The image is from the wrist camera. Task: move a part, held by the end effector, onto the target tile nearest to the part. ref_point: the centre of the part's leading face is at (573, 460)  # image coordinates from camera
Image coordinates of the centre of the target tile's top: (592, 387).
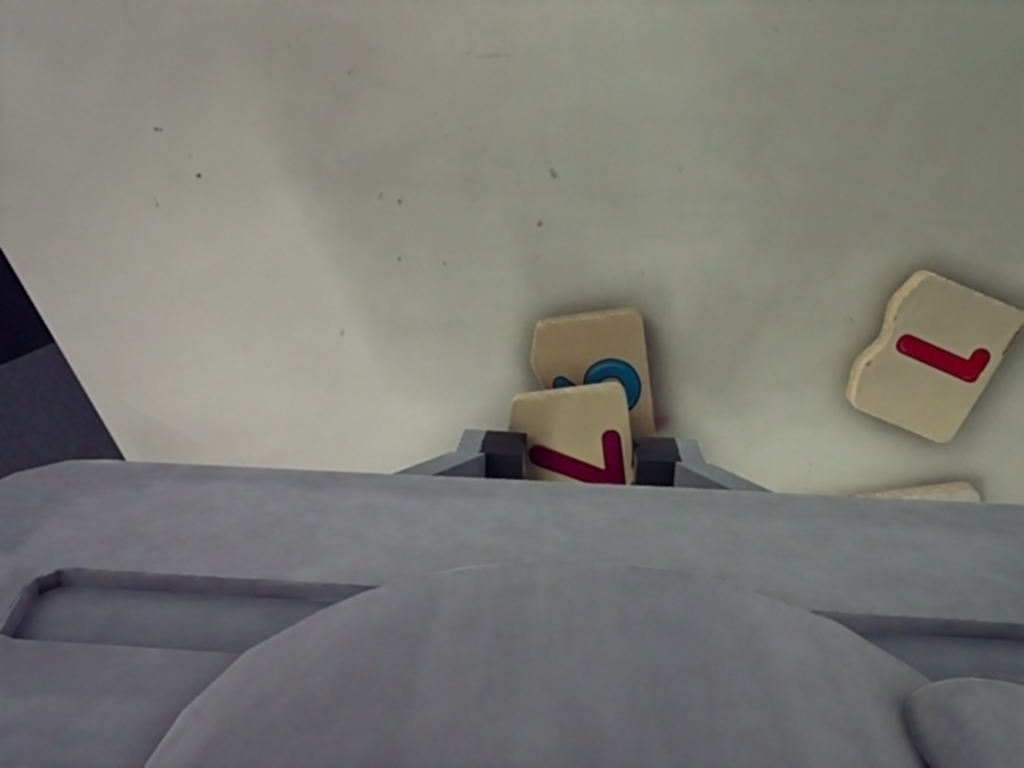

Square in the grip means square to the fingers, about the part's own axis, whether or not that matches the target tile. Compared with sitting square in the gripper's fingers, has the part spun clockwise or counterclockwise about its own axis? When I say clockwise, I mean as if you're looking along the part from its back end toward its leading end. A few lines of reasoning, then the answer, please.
Across its leading end, its midline runs from (514, 467) to (632, 453)
Square in the fingers, that would run from (513, 458) to (633, 463)
So it's rolled about 10° counterclockwise
Final answer: Counterclockwise
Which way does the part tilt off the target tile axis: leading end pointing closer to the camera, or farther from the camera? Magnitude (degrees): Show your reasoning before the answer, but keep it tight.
If it were straight, the part would be seen about 23° from end-on
It's seen about 17° from end-on
Its back end leans 23 - 17 = 6° closer to the camera, so its leading end points farther from the camera
Final answer: 6 degrees farther
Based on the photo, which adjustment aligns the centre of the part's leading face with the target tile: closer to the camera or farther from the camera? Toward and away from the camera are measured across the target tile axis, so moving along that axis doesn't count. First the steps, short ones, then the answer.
Leading end at (573, 460), target tile at (592, 387)
Gap along the axis ≈ 14.9 mm
Pushed straight on, it lands at (574, 437)
Its miss has a component of 50.3 px farther from the camera
Scale that way ≈ 3.75 px/mm
Offset = 50.3 / 3.75 = 13.4 mm
Final answer: Closer
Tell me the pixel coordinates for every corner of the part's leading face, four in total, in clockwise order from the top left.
(503, 395), (623, 380), (641, 525), (524, 537)
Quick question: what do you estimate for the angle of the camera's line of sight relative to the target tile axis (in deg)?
18
